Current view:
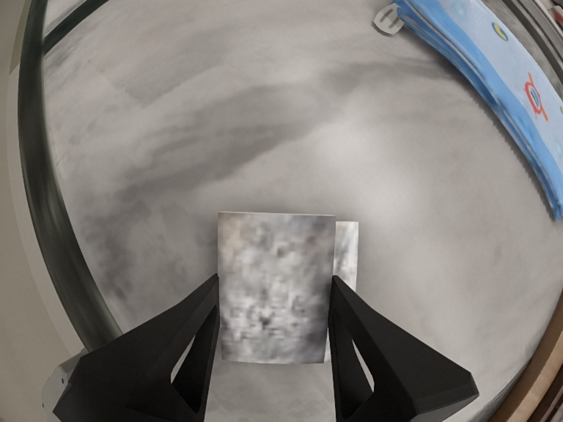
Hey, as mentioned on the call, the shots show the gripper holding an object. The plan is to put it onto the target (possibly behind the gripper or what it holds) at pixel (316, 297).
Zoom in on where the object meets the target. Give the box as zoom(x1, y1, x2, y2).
zoom(100, 92, 430, 422)
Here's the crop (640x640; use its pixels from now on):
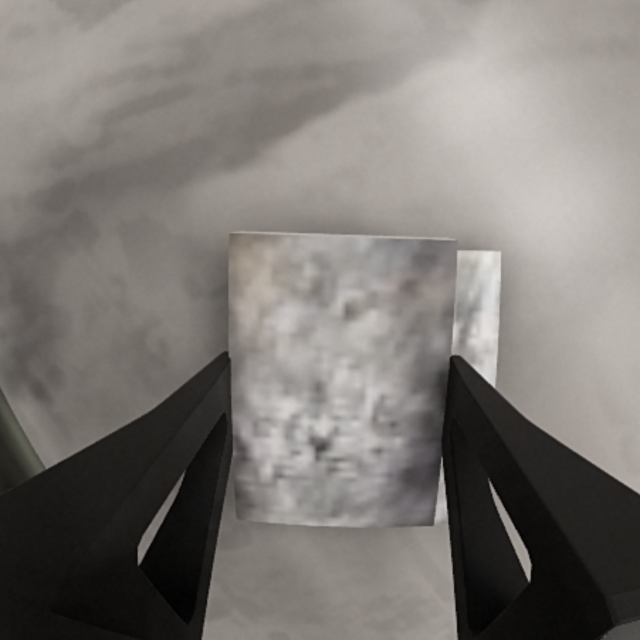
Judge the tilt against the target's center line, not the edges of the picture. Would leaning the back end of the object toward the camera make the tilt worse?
No
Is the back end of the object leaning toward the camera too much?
No
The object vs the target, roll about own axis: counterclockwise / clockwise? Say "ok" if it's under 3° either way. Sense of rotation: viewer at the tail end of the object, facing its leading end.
ok
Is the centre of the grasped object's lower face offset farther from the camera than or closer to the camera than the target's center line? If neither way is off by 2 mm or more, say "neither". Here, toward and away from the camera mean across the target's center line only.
Closer
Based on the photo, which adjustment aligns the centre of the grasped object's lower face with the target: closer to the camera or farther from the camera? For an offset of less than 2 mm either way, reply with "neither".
Farther
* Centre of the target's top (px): [419, 398]
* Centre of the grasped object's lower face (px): [339, 380]
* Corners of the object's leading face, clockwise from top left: [241, 231], [446, 237], [426, 501], [245, 495]
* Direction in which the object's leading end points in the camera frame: [-0.01, -0.03, 1.00]
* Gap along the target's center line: 0.0078 m
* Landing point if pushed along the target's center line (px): [340, 373]
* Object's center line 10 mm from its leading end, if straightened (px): [338, 390]
